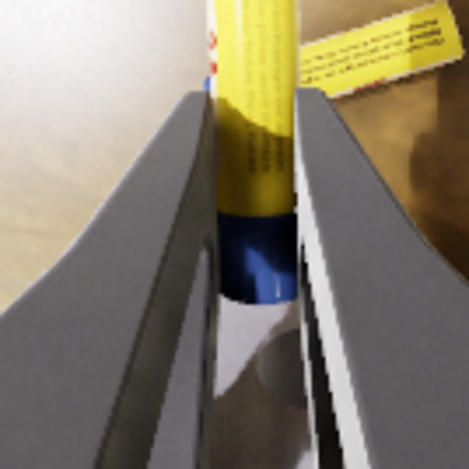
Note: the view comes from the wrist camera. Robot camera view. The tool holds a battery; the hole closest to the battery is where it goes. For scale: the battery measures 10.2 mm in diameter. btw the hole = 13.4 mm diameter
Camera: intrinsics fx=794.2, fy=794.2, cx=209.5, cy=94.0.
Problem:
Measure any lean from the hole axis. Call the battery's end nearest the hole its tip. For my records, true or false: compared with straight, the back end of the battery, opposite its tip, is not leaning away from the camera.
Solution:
False
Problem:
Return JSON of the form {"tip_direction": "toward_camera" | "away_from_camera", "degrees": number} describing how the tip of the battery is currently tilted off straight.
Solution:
{"tip_direction": "toward_camera", "degrees": 21.0}
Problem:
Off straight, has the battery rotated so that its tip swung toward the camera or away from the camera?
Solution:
Toward the camera
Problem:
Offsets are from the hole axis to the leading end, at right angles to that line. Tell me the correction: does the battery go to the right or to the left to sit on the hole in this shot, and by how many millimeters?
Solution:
To the right, 6 millimeters
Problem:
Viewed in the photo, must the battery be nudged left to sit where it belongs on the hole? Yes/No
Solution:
No
